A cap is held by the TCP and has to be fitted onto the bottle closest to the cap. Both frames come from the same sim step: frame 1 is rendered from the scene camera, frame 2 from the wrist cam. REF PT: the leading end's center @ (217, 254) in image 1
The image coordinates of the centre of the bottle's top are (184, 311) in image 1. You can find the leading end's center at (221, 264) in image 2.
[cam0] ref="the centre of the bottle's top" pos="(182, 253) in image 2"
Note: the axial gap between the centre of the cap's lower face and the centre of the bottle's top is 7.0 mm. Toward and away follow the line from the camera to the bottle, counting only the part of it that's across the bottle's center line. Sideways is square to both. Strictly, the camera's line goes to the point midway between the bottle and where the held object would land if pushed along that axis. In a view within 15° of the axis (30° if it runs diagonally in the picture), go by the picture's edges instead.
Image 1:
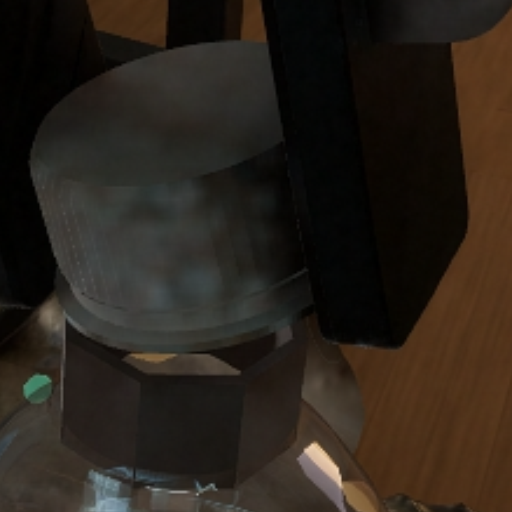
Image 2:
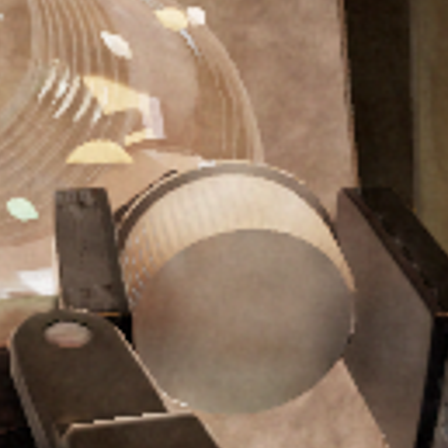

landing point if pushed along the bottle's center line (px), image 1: (211, 318)
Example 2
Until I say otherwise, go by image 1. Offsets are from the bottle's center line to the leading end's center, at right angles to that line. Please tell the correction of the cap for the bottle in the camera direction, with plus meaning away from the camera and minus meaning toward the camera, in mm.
+0.7 mm
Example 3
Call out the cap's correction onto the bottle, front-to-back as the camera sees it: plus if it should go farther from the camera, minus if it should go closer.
+0.7 mm
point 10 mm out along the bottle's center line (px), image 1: (192, 220)
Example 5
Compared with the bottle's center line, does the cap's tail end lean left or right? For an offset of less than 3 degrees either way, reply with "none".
left
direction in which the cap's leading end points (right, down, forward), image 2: [0.00, -0.48, 0.88]
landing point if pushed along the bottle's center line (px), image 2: (200, 248)
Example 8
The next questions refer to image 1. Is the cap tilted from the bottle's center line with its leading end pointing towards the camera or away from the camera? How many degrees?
away, 2 degrees
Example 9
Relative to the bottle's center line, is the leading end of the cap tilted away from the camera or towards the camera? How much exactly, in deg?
away, 2 degrees
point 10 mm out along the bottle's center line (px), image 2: (212, 277)
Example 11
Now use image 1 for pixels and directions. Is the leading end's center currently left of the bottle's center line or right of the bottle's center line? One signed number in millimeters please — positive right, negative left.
2.6
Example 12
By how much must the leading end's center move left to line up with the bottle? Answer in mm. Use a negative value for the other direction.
2.6
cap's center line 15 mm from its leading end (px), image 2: (241, 323)
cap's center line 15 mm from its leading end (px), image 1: (182, 113)
